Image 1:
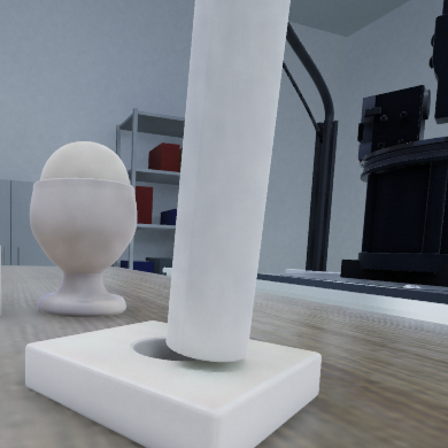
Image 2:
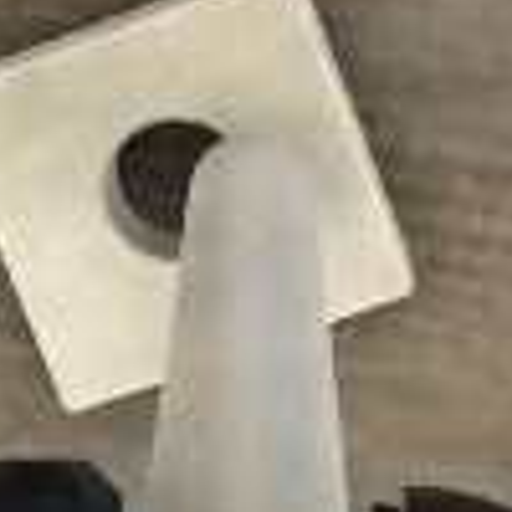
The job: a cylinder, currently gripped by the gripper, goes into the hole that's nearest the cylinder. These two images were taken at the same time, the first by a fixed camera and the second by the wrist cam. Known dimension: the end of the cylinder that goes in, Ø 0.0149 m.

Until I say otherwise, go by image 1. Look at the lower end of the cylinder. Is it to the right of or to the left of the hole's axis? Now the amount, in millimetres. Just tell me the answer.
Right, 6 mm

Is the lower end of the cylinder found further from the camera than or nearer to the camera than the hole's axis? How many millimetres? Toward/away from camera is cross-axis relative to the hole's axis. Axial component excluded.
Nearer, 7 mm

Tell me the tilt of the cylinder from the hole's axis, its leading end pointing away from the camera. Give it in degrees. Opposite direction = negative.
3

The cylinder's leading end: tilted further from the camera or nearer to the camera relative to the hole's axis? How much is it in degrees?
Further, 3°

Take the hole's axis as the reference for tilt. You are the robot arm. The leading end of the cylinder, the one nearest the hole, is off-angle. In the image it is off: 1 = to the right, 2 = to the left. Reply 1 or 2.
2

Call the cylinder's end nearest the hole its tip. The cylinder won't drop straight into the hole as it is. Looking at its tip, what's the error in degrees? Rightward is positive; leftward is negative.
-4°
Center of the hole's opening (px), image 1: (174, 347)
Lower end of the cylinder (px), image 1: (205, 347)
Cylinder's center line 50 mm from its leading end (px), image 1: (240, 58)
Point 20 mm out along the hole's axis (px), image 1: (178, 251)
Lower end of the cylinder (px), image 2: (252, 193)
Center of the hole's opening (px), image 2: (176, 190)
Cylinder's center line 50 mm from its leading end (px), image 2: (256, 360)
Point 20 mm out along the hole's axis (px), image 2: (153, 248)
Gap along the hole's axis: 2 mm
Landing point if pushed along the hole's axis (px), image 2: (253, 186)
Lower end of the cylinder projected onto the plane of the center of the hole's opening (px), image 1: (204, 360)
